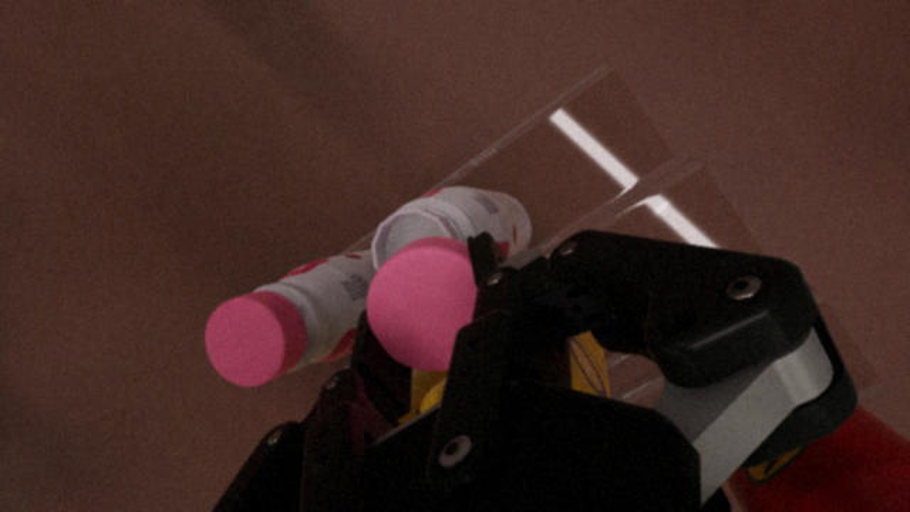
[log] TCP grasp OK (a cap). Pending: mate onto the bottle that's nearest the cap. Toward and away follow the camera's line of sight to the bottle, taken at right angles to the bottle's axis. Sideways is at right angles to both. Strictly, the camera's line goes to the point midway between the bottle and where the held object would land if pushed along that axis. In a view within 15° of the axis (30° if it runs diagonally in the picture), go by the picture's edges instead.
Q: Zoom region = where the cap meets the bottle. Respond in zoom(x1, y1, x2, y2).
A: zoom(290, 120, 600, 430)
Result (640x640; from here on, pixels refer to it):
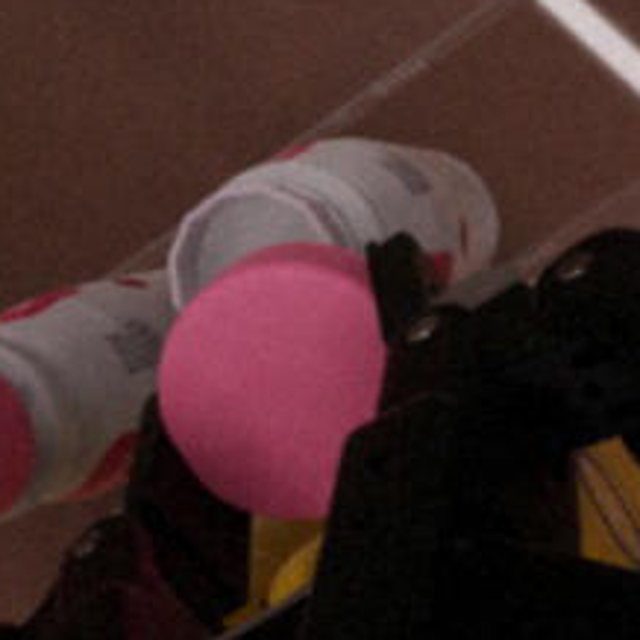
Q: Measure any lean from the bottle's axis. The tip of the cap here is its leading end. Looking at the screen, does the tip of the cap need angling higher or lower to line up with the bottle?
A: Lower
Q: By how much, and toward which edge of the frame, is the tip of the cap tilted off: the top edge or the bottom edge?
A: 8° toward the top edge
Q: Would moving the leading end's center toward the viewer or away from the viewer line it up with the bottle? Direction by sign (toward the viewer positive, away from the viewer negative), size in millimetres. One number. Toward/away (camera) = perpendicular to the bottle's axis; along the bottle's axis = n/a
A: -12.7
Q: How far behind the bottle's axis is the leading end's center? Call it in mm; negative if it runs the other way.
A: -12.7
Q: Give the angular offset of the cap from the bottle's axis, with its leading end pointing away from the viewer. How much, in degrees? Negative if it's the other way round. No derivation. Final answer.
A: 5
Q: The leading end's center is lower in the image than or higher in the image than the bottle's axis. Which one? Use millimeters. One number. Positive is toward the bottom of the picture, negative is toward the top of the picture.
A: 17.8
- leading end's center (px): x=305, y=362
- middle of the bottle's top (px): x=251, y=273
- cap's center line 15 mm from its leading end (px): x=292, y=387
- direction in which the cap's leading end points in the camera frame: [0.10, -0.18, 0.98]
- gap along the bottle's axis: 30.6 mm
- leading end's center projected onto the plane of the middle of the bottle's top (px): x=347, y=336
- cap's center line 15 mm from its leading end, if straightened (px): x=278, y=379
